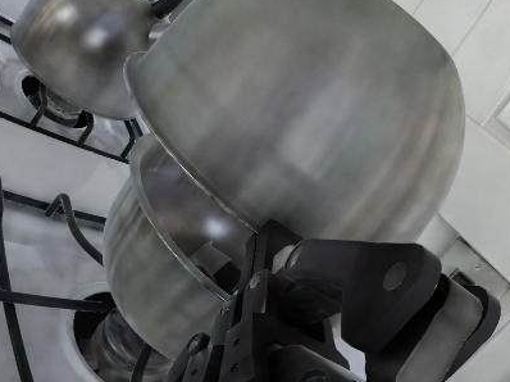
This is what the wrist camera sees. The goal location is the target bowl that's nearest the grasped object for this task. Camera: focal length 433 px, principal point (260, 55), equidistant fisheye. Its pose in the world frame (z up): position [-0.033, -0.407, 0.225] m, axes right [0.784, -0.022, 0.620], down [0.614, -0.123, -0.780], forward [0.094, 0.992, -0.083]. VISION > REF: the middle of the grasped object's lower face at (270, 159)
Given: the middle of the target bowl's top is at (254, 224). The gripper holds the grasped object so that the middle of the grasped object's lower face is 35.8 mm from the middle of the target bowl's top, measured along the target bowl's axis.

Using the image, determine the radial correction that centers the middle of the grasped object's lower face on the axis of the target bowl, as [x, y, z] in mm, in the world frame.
[14.8, -16.9, 0.0]

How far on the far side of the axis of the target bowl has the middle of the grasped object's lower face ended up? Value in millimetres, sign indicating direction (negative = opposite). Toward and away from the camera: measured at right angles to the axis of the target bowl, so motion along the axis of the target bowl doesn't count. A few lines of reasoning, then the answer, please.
Bottom at (270, 159), target bowl at (254, 224)
Gap along the axis ≈ 35.8 mm
Pushed straight on, it lands at (236, 200)
Its miss has a component of 6.8 px farther from the camera
Scale that way ≈ 0.58 px/mm
Offset = 6.8 / 0.58 = 11.7 mm
Answer: 11.7

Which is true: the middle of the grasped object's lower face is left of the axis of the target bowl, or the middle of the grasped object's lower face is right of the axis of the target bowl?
Left

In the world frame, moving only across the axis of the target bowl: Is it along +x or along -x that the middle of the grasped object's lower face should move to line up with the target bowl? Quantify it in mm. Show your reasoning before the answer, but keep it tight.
Move right ≈ 19.2 mm, along [0.95, -0.30, 0.00]
Move farther from the camera ≈ -11.6 mm, along [0.30, 0.95, 0.00]
x: 19.2 × 0.95 + -11.6 × 0.3 = 14.8 mm
Answer: 14.8 mm +x

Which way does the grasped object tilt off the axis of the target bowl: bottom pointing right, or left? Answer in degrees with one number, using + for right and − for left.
0

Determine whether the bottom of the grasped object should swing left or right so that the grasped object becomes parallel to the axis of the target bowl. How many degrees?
0°

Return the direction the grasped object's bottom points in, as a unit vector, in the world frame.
[0.01, 0.00, -1.00]

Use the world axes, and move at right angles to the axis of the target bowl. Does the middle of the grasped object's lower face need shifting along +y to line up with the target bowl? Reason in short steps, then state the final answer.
Move right ≈ 19.2 mm, along [0.95, -0.30, 0.00]
Move farther from the camera ≈ -11.6 mm, along [0.30, 0.95, 0.00]
y: 19.2 × -0.3 + -11.6 × 0.95 = -16.8 mm
Answer: No
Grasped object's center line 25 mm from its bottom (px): (295, 129)
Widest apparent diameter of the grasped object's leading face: 350 px
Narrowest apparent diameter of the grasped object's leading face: 100 px
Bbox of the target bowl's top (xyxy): [130, 130, 360, 338]
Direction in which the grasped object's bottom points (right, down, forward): [-0.61, 0.79, 0.08]
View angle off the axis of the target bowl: 68°
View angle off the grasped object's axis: 75°
